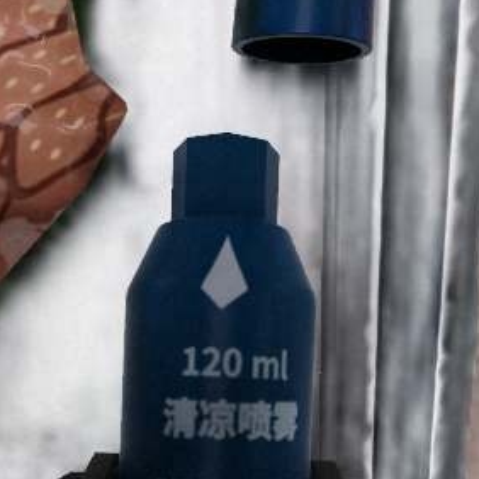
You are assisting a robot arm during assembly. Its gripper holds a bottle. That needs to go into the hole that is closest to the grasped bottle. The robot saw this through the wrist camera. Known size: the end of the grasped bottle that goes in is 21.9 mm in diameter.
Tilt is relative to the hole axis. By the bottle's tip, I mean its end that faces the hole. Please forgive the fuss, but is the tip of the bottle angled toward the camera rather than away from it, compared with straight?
No

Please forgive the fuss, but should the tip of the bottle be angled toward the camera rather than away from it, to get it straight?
Yes

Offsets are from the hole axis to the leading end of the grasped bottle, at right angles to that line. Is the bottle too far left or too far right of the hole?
left

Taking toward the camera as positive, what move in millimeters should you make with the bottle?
2.5 mm

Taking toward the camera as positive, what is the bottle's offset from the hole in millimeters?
-2.5 mm

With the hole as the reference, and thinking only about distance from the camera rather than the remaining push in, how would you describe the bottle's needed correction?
Closer to the camera
